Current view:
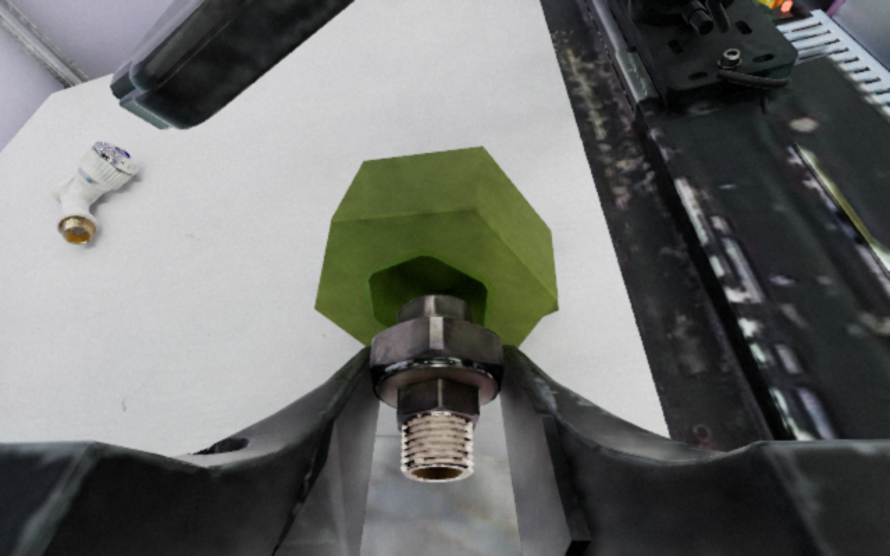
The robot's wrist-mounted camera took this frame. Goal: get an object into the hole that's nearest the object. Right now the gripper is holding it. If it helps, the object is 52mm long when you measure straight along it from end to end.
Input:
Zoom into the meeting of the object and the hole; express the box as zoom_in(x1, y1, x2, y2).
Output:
zoom_in(300, 216, 640, 556)
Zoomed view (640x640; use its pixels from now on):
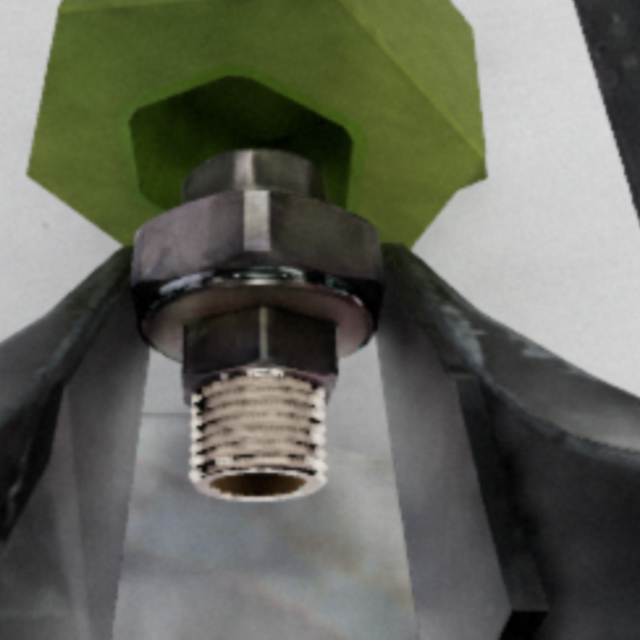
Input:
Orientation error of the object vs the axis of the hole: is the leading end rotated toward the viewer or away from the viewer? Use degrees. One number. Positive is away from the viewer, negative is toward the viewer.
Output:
-8
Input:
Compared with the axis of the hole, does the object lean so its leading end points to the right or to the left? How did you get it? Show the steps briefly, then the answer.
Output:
Leading end at [257, 186]
50 mm back along its center line: [258, 474]
If it were straight, that would be at [208, 452]
The difference has a component of 55.1 px to the right
At about 7.06 px/mm, that's 55.1 / 7.06 = 7.8 mm
Its rear end leans asin(7.8 / 50) = 9° that way, so its leading end points to the left
So: Left
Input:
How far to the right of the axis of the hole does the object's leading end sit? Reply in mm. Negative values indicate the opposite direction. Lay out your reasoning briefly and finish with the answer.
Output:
Leading end at [257, 186], hole at [241, 168]
Gap along the axis ≈ 4.6 mm
Pushed straight in, it lands at [260, 168]
Its miss has a component of 19.6 px to the right
Scale that way ≈ 5.3 px/mm
Offset = 19.6 / 5.3 = 3.7 mm
So: +3.7
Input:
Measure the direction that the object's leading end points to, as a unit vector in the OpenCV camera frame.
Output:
[-0.01, -0.79, 0.62]
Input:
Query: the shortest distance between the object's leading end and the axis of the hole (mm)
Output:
3.8
